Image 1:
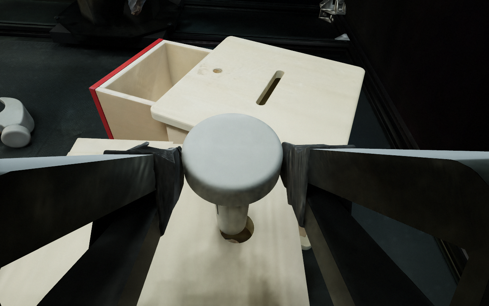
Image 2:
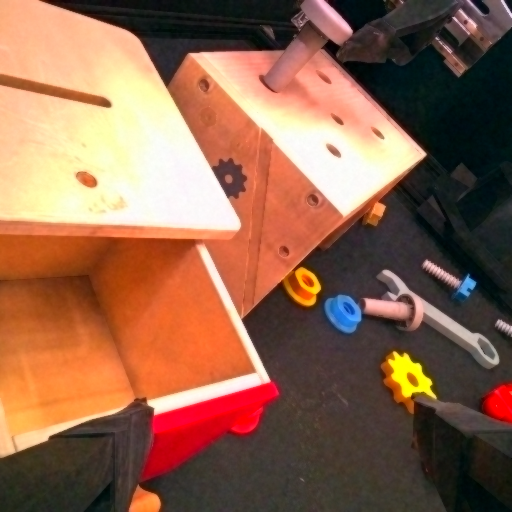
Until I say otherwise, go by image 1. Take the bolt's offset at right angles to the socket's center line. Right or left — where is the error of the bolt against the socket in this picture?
Left
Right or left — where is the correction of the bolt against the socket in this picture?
Right
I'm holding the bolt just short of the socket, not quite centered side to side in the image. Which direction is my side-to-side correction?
Rightward.
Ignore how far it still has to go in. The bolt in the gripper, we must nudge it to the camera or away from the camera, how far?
To the camera, 2.1 mm.
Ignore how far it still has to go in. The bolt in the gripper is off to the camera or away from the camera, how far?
Away from the camera, 2.1 mm.
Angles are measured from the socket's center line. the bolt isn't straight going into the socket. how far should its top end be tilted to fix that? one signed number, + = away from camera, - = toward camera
+5.4°
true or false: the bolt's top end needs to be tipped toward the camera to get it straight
false
